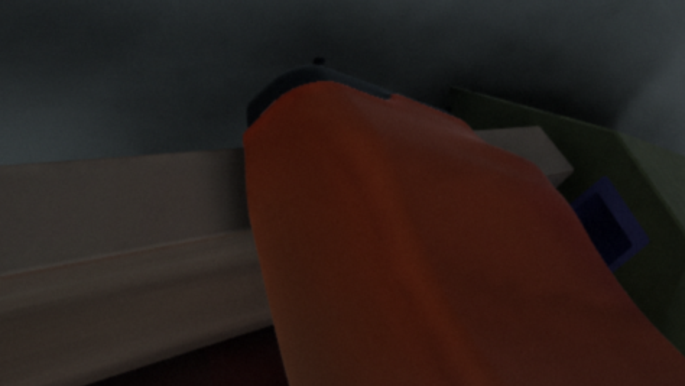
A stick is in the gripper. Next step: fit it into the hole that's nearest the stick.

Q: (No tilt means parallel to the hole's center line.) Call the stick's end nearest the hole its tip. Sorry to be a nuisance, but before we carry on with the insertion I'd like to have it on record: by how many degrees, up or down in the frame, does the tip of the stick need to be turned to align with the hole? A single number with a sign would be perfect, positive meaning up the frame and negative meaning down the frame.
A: -10.0°
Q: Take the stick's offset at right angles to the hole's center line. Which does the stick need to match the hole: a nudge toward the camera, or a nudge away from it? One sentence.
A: It needs a nudge toward the camera.
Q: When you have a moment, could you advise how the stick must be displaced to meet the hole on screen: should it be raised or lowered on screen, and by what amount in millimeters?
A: Lowered, 8 mm
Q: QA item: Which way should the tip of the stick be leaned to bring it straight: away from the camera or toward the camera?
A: The tip should be leaned 6.8° toward the camera.
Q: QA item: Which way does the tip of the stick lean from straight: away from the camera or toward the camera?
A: The tip leans 6.8° away from the camera.
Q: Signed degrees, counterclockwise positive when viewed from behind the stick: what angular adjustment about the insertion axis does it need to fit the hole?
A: -1.8
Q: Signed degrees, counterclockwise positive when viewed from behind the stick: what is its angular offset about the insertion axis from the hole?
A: +1.8
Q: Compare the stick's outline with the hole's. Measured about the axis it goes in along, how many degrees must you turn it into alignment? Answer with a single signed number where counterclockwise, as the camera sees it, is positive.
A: -1.8 degrees
